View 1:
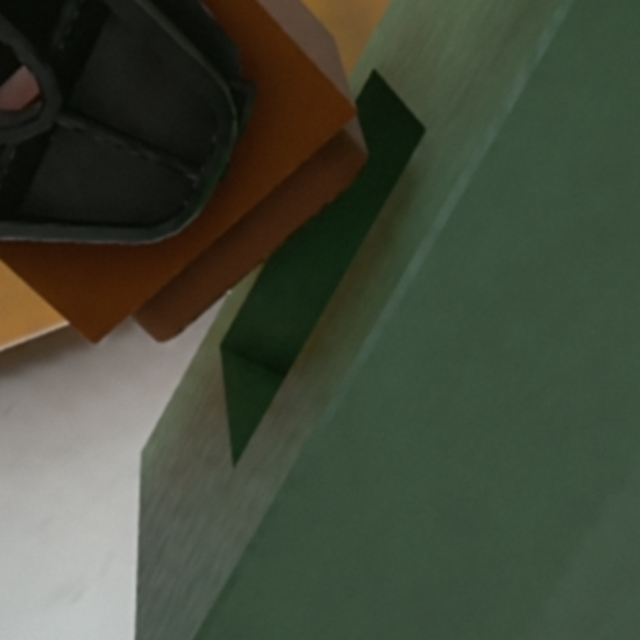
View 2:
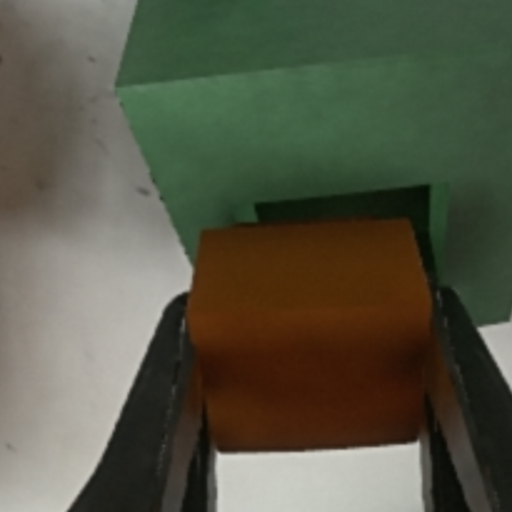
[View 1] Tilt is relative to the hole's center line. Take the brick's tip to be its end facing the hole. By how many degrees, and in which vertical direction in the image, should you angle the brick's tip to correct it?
17.9° up

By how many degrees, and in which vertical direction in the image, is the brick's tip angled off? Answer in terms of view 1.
17.9° down

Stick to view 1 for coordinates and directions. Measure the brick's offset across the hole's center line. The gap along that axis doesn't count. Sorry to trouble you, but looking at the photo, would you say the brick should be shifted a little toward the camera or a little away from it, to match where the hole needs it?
toward

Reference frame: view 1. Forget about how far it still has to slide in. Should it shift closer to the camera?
Yes

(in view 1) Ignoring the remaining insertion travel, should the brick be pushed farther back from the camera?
No.

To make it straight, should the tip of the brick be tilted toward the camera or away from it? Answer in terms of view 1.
The tip should be tilted 5.1° toward the camera.

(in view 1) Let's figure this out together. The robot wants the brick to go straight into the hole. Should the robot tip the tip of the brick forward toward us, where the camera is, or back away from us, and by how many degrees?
Forward toward us, 5.1 degrees.

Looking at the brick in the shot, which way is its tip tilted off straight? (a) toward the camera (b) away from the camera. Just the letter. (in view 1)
b

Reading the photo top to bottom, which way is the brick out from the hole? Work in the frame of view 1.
Toward the top

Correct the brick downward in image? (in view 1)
Yes
